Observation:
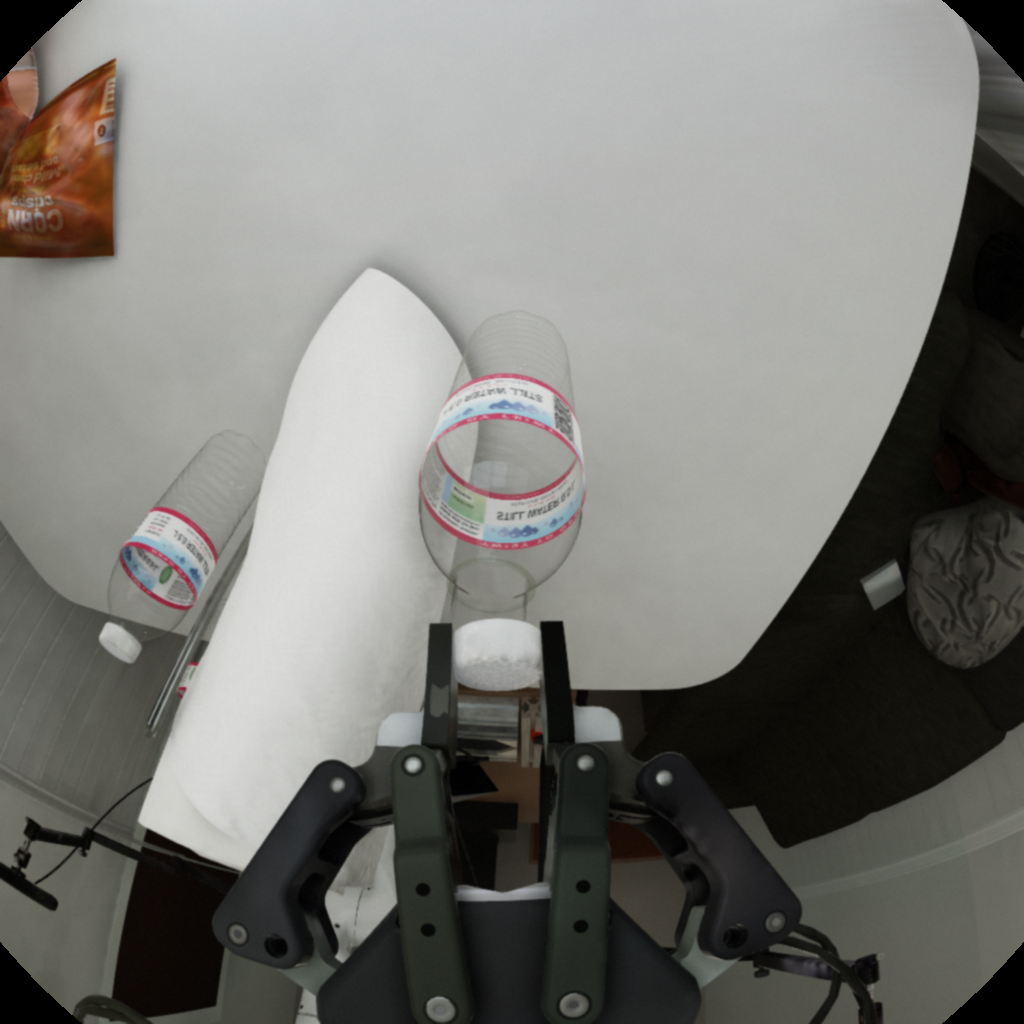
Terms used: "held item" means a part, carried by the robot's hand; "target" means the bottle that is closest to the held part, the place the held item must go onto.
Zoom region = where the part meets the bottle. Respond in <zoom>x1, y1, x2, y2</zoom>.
<zoom>400, 550, 570, 720</zoom>
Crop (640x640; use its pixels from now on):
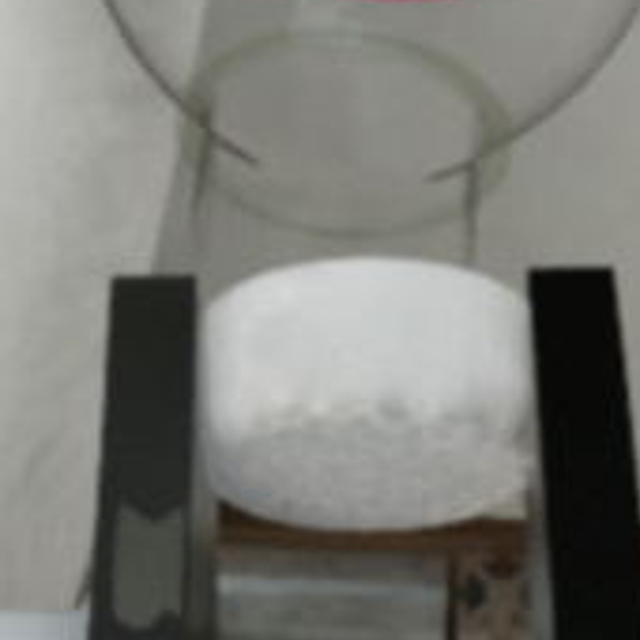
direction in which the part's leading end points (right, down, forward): [-0.03, -0.74, 0.68]
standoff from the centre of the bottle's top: 4 mm
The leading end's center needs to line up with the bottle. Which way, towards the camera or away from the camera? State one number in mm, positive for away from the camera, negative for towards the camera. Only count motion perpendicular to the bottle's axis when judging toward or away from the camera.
-7
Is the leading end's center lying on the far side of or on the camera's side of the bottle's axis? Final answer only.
far side
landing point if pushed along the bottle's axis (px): (372, 295)
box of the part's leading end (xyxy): [190, 254, 546, 412]
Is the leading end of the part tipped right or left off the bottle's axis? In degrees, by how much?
left, 5°
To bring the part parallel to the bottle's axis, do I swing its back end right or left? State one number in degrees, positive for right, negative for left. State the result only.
-5
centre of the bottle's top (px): (331, 245)
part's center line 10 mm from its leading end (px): (370, 455)
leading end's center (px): (369, 341)
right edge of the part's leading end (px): (545, 342)
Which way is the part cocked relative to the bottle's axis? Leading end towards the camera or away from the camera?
towards
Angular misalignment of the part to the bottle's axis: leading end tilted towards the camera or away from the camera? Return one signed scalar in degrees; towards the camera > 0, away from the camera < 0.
5
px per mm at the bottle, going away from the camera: 7.2
